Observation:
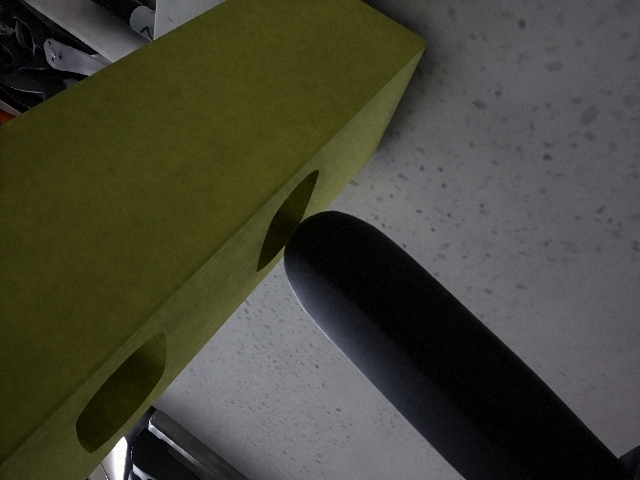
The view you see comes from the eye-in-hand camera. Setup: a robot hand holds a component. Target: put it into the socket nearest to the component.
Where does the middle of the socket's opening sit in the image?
(287, 222)

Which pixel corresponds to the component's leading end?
(297, 229)

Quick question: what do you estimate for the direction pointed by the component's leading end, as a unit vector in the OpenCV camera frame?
[-0.68, -0.66, 0.33]

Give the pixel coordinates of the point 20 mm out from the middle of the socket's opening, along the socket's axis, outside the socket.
(353, 268)

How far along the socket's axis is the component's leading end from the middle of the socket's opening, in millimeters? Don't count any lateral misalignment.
3.1 mm

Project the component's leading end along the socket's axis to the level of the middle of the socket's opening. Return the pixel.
(287, 222)

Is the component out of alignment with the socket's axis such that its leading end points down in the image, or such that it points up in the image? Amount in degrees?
9° up

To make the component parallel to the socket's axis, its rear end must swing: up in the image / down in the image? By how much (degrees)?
9° up

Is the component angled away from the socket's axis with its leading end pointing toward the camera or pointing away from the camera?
away

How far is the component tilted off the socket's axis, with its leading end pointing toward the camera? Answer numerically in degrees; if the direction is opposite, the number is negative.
-12
